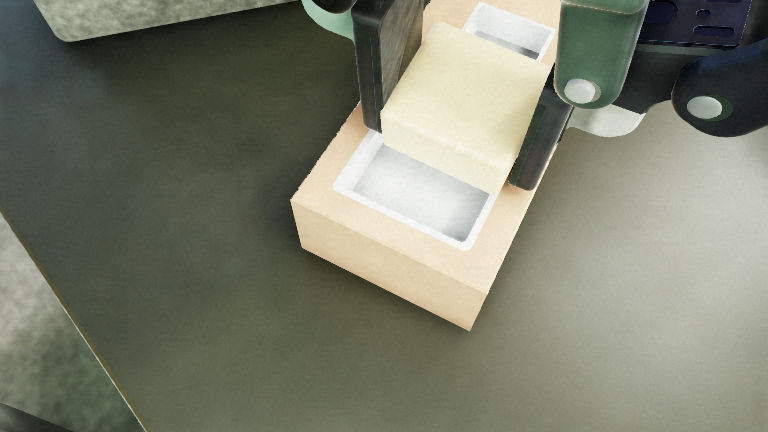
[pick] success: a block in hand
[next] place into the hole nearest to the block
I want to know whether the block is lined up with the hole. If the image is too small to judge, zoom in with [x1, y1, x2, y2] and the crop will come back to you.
[190, 0, 610, 420]
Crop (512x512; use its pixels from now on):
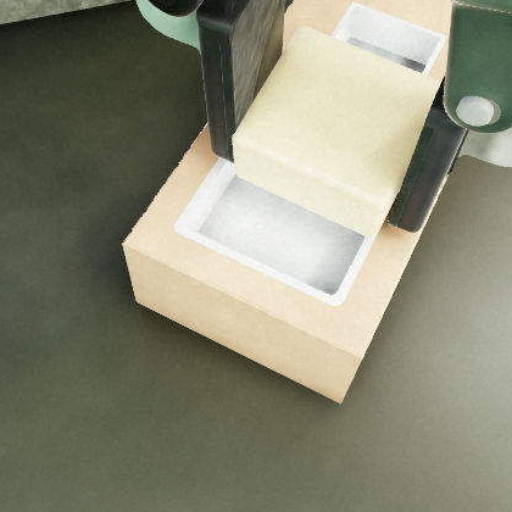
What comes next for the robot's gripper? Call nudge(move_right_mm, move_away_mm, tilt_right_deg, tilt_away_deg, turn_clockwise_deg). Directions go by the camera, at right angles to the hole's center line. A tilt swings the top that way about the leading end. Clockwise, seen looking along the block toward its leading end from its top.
nudge(-6.5, -12.9, 1, 9, -1)
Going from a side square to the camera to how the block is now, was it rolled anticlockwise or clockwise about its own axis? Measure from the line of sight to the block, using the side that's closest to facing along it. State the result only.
clockwise
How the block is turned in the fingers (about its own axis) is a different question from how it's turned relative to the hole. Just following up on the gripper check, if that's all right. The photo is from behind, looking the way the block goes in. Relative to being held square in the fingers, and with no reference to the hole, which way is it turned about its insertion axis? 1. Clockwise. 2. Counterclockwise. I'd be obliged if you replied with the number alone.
1
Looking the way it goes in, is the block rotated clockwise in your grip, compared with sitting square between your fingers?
Yes
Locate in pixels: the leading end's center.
(333, 151)
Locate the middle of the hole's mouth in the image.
(291, 202)
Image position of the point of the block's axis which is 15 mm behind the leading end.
(340, 112)
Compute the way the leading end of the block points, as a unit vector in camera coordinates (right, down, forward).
[0.04, 0.35, 0.94]
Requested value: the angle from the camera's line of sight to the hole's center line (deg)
34°
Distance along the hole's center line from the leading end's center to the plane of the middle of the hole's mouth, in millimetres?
2.7 mm
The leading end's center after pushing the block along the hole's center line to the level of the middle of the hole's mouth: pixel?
(331, 158)
